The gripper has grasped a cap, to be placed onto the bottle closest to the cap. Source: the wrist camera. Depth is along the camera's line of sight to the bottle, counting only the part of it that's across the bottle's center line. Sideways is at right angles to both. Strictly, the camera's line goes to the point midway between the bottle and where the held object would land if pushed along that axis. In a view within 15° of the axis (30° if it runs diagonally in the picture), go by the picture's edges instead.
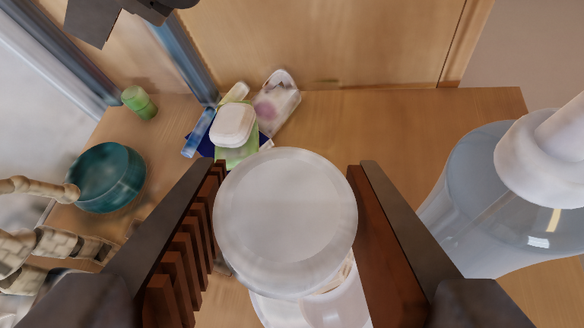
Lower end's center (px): [285, 230]
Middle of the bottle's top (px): [308, 242]
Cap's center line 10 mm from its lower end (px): [285, 217]
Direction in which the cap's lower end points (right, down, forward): [-0.03, 0.48, 0.88]
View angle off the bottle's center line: 16°
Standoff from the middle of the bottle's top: 11.1 mm
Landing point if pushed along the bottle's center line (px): [292, 241]
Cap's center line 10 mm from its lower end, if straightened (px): [275, 216]
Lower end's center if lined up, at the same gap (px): [302, 230]

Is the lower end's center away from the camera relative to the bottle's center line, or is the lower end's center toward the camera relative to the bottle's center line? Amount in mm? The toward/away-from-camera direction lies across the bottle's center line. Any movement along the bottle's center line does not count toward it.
2.3 mm away

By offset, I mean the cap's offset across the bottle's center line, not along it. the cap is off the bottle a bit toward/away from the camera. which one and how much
away, 2.3 mm

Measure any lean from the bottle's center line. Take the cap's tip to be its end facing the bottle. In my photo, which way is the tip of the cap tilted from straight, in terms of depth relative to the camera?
Away from the camera

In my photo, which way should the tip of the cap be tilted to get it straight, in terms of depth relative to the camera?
Toward the camera

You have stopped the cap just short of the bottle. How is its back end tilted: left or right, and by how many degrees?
Right, 10°
